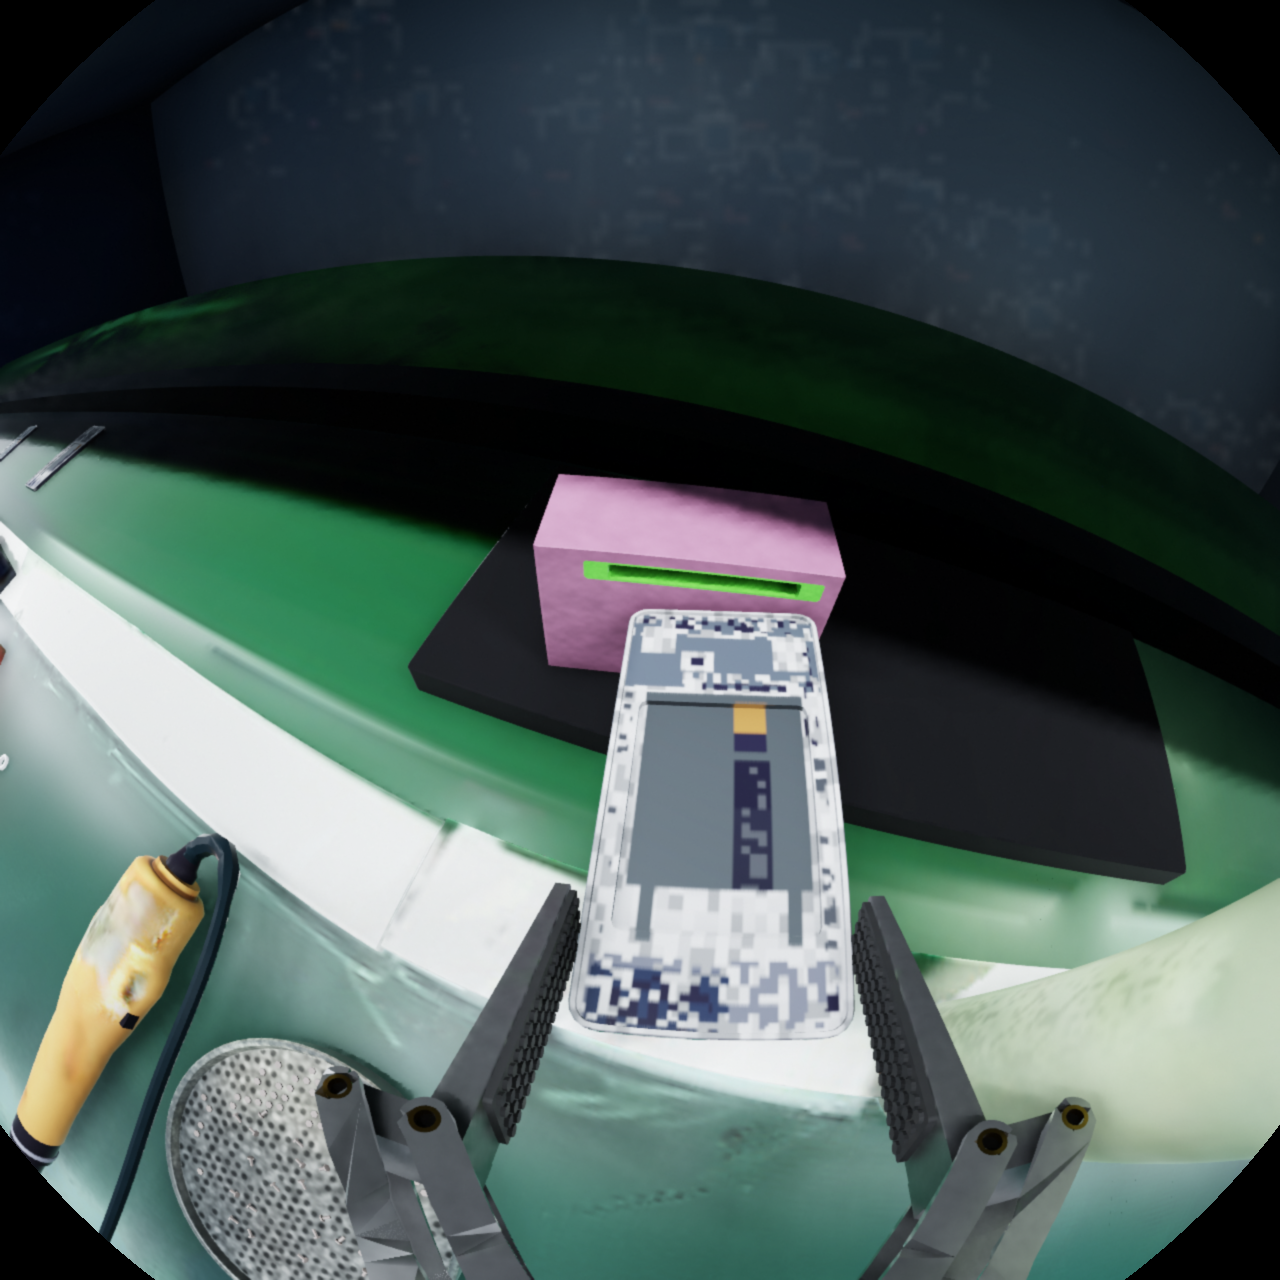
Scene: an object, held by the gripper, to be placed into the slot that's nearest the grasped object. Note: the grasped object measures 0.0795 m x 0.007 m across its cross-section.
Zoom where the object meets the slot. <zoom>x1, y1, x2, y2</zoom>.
<zoom>290, 310, 1080, 1100</zoom>
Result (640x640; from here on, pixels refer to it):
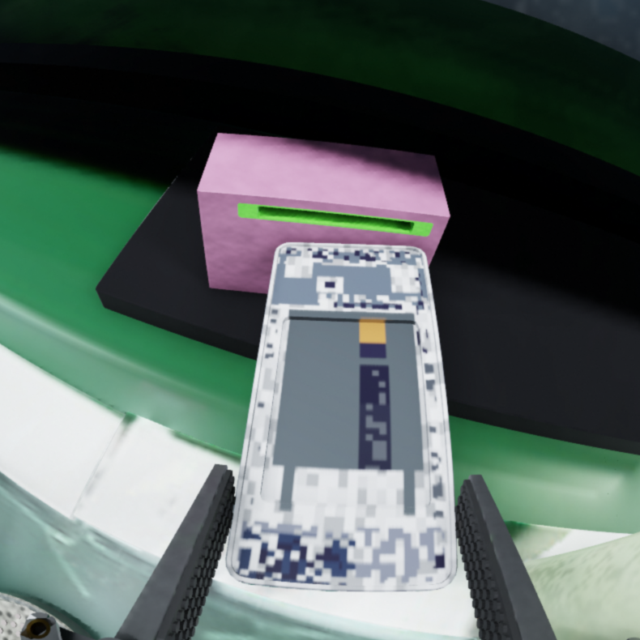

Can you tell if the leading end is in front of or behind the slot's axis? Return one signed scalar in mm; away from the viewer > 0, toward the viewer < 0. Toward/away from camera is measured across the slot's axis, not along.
+19

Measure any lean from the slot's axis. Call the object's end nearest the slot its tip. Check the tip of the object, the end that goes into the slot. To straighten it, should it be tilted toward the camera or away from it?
Toward the camera

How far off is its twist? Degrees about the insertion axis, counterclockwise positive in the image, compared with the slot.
+6

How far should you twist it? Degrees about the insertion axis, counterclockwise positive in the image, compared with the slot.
-6
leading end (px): (350, 248)
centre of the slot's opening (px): (336, 219)
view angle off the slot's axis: 44 deg
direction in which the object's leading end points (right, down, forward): [0.10, -0.71, 0.69]
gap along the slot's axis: 2 mm
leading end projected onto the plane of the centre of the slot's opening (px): (350, 244)
